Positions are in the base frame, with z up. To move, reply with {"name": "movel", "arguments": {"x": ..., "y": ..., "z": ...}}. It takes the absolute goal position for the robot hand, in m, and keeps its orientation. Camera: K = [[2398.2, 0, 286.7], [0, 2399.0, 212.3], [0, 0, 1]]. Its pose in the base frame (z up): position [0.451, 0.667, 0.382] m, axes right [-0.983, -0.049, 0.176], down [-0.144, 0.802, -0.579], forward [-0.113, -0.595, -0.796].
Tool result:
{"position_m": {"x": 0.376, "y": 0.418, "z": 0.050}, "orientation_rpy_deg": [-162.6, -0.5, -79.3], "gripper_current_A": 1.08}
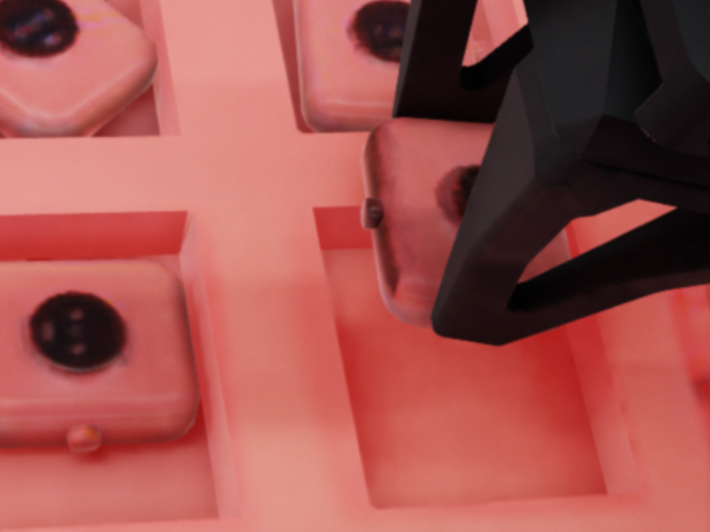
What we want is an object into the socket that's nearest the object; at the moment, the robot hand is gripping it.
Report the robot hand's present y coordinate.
0.418 m
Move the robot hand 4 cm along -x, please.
{"name": "movel", "arguments": {"x": 0.336, "y": 0.418, "z": 0.050}}
